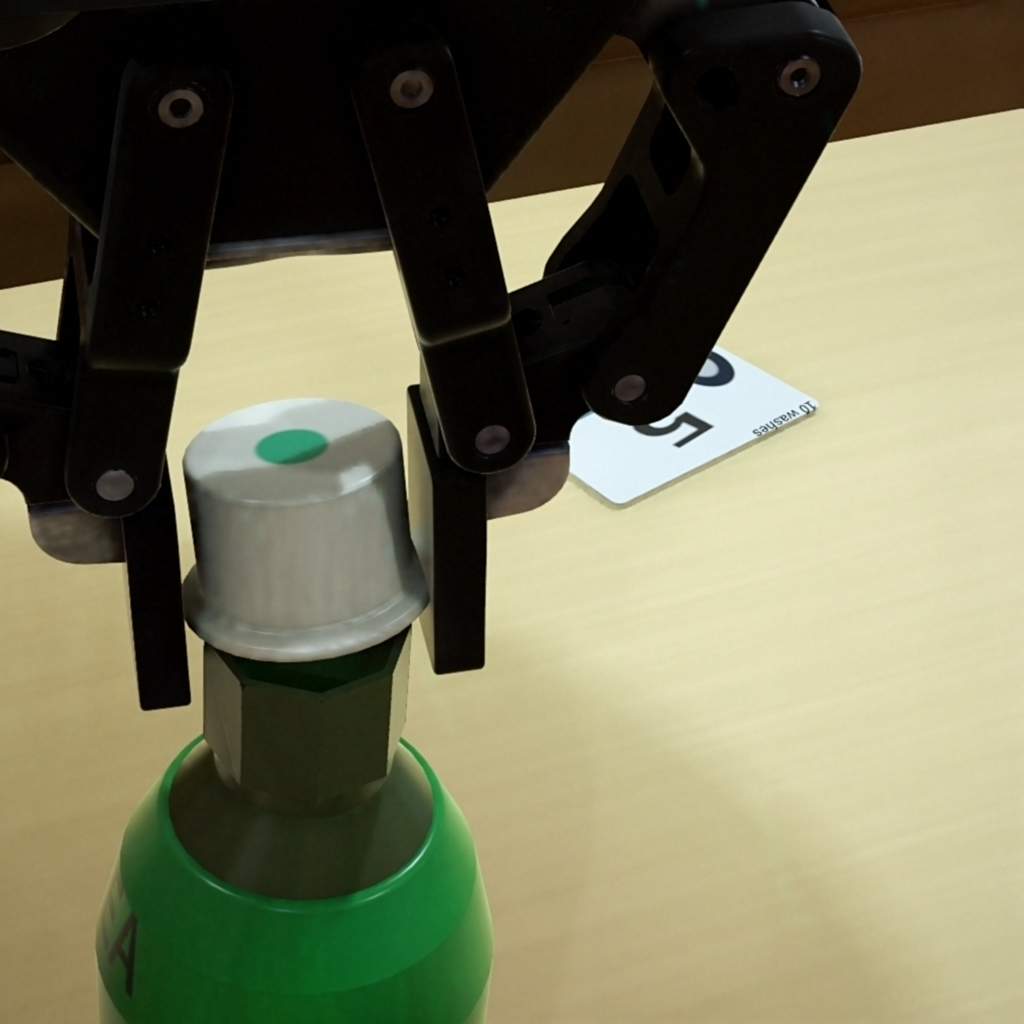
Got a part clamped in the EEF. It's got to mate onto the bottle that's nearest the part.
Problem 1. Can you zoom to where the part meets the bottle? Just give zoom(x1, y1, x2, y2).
zoom(160, 340, 580, 760)
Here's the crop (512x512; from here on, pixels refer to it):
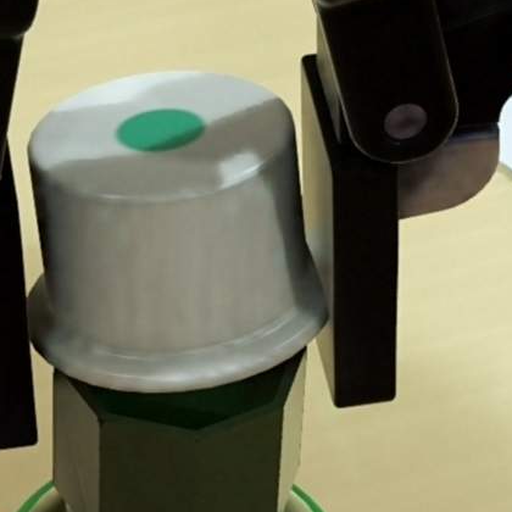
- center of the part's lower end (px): (181, 309)
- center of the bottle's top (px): (181, 351)
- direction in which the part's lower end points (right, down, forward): [0.07, 0.87, 0.49]
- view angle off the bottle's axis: 49°
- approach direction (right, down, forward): [-0.08, 0.78, 0.62]
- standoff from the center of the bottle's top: 4.6 mm
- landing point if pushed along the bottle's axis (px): (180, 339)
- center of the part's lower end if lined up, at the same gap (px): (183, 321)

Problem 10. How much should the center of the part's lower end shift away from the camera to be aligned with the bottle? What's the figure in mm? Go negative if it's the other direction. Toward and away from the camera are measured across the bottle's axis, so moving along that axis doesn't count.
-2.2

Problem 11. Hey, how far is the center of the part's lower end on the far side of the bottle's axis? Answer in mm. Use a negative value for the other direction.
2.2

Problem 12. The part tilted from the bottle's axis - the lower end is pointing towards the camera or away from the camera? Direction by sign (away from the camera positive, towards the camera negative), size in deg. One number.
-9

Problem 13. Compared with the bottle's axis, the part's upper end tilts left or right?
left

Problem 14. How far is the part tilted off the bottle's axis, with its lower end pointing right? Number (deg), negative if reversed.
8
